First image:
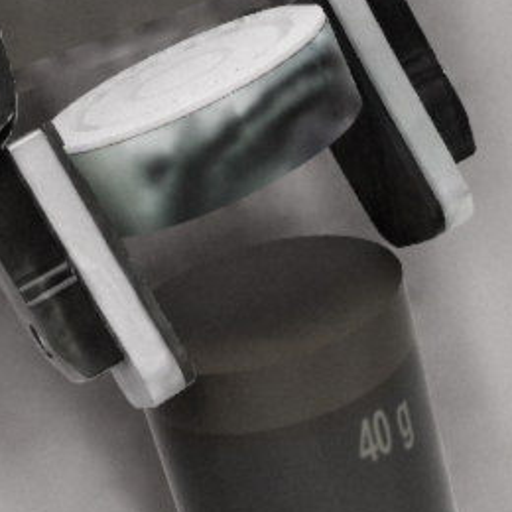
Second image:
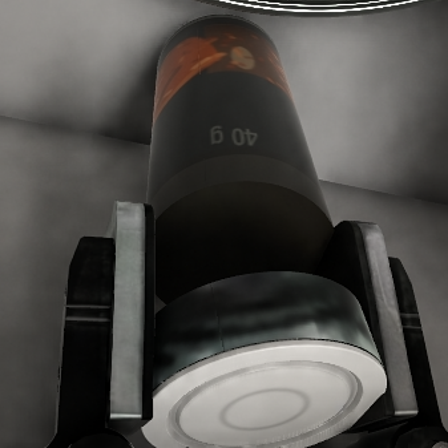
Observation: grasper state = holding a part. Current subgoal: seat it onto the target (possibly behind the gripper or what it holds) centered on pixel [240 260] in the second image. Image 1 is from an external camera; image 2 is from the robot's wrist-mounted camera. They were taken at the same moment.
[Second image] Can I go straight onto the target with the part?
No. Tilt the part's tail end 5° to the left and 9° toward the viewer, pivoting on its leading end. Then guide it straight on.
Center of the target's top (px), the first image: [260, 299]
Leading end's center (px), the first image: [221, 160]
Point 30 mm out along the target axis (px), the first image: [204, 96]
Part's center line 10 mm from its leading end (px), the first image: [189, 92]
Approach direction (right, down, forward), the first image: [0.24, 0.88, 0.42]
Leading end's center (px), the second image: [250, 342]
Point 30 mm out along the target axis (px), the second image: [253, 385]
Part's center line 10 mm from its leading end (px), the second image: [261, 394]
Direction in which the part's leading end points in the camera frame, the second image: [-0.14, -0.72, 0.68]
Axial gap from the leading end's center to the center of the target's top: 21.1 mm
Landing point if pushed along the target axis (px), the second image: [241, 260]
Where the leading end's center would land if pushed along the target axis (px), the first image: [260, 300]
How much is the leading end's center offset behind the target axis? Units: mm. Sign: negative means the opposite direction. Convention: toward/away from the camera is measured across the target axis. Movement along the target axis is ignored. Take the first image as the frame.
-0.3
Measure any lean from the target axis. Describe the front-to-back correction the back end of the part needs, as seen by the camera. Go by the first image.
Leaning toward the camera
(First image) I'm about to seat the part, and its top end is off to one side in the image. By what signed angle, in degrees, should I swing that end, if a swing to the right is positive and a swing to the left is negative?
10°
